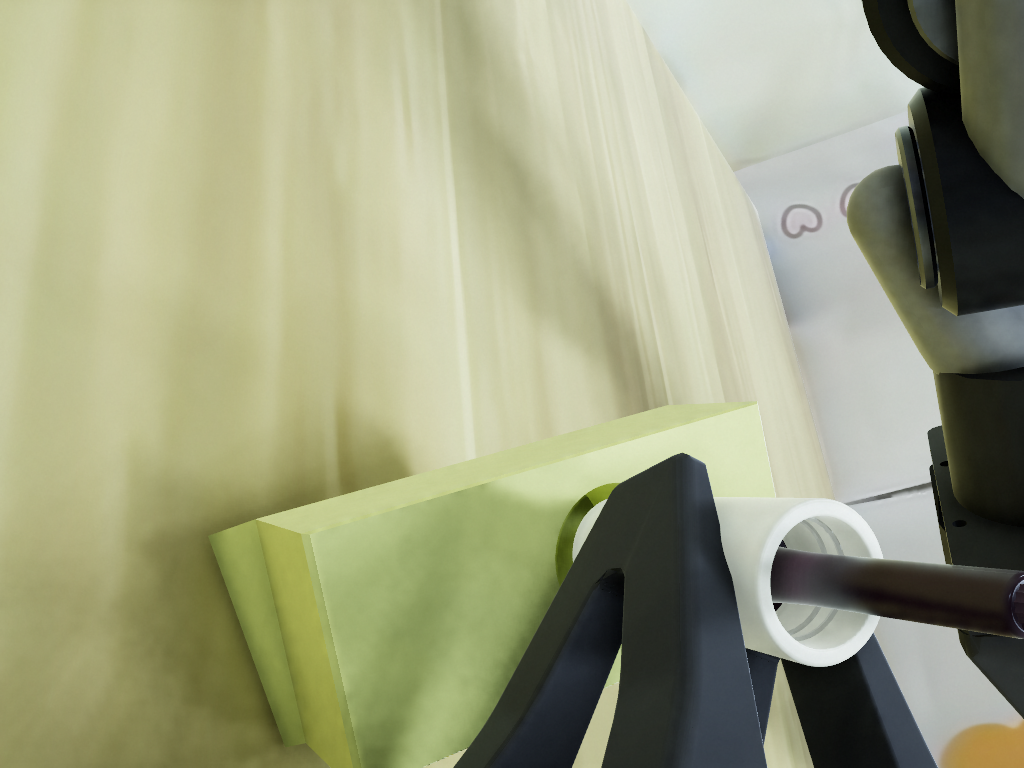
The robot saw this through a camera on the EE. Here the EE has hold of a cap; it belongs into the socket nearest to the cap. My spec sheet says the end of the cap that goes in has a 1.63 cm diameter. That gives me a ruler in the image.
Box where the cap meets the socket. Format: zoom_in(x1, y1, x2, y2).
zoom_in(470, 228, 1010, 768)
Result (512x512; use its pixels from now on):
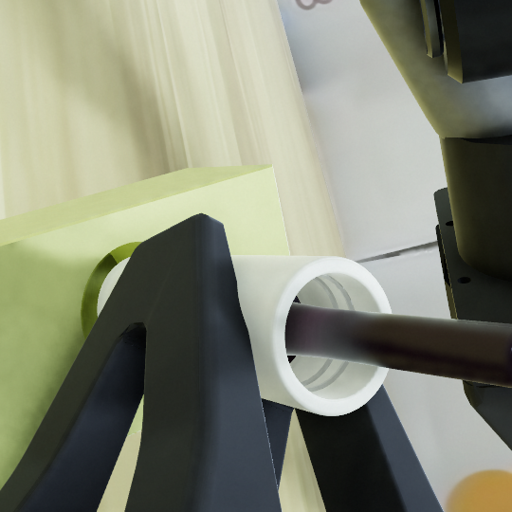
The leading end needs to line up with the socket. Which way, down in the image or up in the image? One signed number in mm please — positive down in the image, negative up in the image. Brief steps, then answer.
Leading end at (143, 307), socket at (139, 310)
Gap along the axis ≈ 1.0 mm
Pushed straight in, it lands at (139, 307)
Its miss has a component of 3.0 px up in the image
Scale that way ≈ 6.81 px/mm
Offset = 3.0 / 6.81 = 0.4 mm
=> 0.4
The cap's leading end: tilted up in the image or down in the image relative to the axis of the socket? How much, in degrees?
Down, 1°
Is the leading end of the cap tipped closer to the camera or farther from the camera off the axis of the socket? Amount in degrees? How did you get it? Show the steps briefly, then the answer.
If it were straight, the cap would be seen about 35° from end-on
It's seen about 31° from end-on
Its tail end leans 35 - 31 = 4° closer to the camera, so its leading end points farther from the camera
=> Farther, 4°
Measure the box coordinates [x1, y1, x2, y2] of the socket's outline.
[80, 241, 194, 379]
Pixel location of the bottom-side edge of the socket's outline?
(128, 379)
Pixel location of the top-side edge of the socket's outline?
(150, 242)
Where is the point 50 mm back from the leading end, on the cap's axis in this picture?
(402, 345)
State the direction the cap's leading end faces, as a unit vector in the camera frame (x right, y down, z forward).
[-0.40, 0.09, 0.91]
